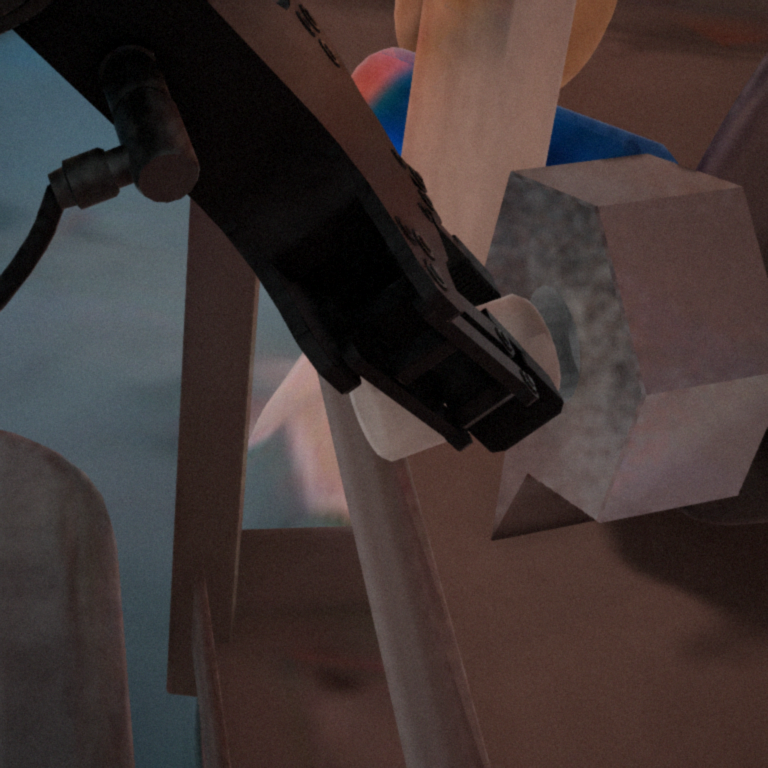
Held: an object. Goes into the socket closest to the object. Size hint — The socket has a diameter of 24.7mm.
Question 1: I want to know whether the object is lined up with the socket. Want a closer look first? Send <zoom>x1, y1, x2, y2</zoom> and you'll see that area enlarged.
<zoom>310, 190, 630, 510</zoom>
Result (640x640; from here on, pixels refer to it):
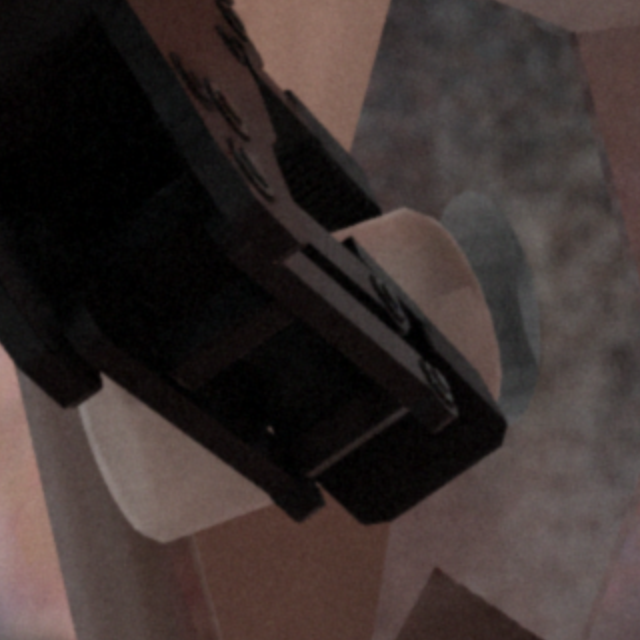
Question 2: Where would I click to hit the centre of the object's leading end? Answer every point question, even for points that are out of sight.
x=451, y=313
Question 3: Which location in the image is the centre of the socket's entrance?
x=484, y=309
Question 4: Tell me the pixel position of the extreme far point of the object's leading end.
x=412, y=318
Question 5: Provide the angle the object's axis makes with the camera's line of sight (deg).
70
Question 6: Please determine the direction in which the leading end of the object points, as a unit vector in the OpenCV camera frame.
[0.91, -0.32, 0.27]
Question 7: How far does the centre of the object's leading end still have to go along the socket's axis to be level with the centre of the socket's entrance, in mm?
4.1 mm
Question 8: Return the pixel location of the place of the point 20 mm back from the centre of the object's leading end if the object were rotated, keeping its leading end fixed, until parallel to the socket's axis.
x=275, y=342
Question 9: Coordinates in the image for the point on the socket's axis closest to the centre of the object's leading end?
x=449, y=315
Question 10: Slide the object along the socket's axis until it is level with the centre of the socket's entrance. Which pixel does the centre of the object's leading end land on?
x=486, y=308
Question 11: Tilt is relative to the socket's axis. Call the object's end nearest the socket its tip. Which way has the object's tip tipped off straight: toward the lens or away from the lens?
Toward the lens, by 5°.
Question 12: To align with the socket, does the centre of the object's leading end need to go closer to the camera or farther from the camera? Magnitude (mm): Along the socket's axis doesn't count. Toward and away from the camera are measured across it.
0.6 mm farther
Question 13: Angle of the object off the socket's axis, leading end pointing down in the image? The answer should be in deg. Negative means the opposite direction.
-10
